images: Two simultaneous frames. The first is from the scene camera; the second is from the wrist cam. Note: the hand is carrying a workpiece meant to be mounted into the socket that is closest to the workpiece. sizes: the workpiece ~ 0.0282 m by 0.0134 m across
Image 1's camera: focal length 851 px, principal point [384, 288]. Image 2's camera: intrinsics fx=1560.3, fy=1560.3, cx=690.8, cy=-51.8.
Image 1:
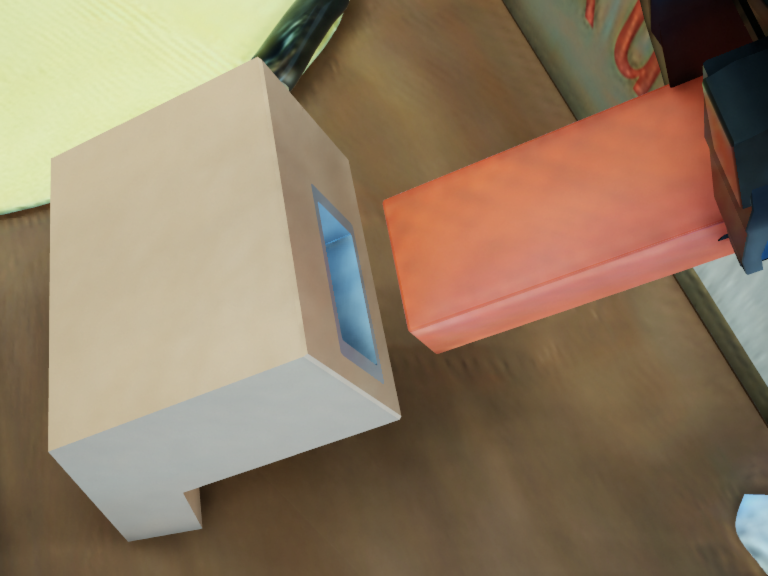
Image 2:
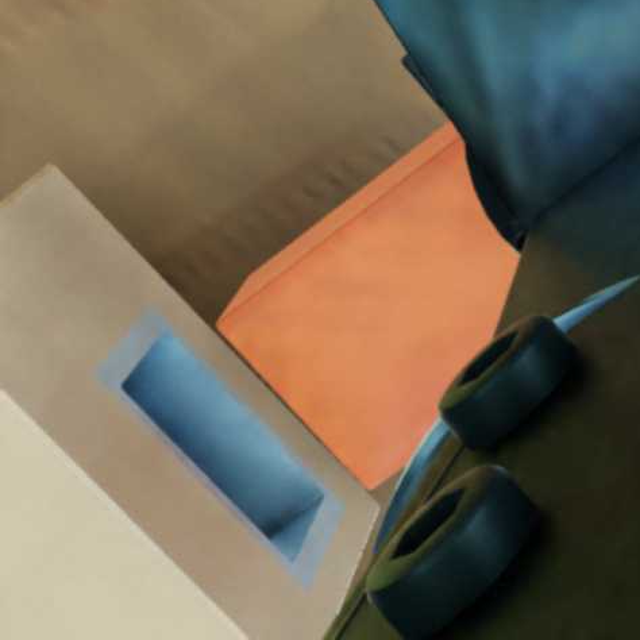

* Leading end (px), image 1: [408, 277]
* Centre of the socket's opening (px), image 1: [347, 282]
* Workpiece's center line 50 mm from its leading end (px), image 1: [672, 178]
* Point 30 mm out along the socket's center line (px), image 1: [496, 224]
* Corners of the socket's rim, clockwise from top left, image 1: [317, 200], [351, 234], [377, 366], [342, 339]
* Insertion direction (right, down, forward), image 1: [-0.90, 0.35, 0.28]
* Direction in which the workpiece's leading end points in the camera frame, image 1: [-0.89, 0.33, 0.30]
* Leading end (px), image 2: [306, 382]
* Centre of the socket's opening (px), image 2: [227, 443]
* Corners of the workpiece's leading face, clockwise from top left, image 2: [246, 276], [392, 434], [368, 494], [211, 325]
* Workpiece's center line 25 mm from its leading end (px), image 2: [458, 269]
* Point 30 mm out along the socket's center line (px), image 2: [408, 299]
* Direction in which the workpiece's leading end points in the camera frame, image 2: [-0.78, 0.60, 0.17]
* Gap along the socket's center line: 10.6 mm
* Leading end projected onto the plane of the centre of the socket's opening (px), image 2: [244, 431]
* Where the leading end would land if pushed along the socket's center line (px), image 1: [358, 296]
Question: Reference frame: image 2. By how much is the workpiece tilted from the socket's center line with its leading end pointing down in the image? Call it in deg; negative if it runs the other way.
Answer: -1
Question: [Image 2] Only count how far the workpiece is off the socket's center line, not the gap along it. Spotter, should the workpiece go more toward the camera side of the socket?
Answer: Yes
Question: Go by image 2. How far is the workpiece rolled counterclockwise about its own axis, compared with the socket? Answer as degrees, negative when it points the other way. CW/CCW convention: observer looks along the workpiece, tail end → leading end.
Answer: +1
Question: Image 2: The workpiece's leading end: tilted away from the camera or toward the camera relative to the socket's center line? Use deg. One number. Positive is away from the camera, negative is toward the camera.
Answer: +1
